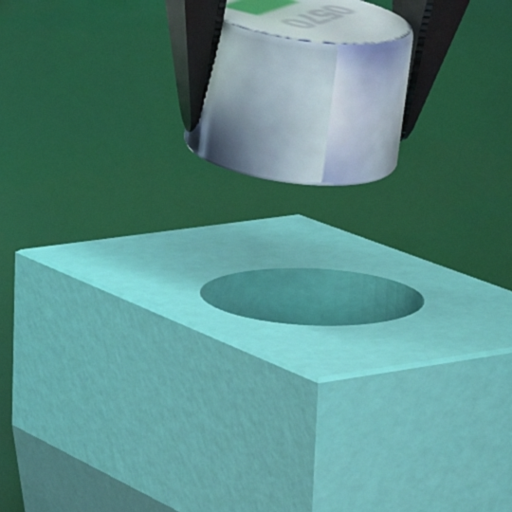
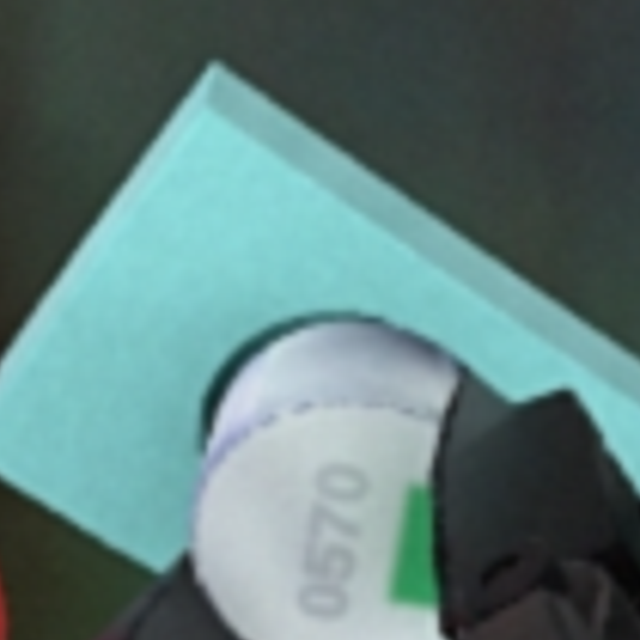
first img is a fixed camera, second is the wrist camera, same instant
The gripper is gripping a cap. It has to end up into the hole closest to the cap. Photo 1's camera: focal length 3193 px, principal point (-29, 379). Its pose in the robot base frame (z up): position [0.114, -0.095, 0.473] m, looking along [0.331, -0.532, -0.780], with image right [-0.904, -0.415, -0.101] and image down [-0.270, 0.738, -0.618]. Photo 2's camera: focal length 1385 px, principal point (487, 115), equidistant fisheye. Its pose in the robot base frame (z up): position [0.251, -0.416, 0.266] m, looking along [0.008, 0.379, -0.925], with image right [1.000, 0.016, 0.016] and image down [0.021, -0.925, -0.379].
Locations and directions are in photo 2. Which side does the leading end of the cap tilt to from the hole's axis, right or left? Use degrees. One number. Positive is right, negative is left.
6.1

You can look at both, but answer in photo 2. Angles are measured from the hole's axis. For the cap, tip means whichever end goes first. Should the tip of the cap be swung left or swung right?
It should be swung left.

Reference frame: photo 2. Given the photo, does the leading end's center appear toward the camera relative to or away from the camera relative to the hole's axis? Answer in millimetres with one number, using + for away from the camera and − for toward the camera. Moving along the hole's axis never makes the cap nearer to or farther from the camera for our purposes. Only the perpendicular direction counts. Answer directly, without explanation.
-9

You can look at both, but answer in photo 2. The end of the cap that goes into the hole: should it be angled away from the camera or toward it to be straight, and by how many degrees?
Toward the camera, 2.9°

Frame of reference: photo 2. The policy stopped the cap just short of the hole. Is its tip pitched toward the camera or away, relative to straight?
Its tip is pitched away from the camera.
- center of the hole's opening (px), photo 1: (311, 296)
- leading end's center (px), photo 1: (289, 152)
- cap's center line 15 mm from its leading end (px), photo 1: (303, 56)
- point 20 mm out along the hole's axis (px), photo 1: (317, 169)
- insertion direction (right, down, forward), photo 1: [-0.01, 0.96, 0.28]
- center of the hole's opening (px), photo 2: (333, 438)
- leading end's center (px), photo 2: (358, 457)
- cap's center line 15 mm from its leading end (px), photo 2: (352, 519)
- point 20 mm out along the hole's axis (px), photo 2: (342, 513)
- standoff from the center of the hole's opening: 24 mm
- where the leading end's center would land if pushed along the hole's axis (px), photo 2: (345, 371)
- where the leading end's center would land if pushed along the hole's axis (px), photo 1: (283, 308)
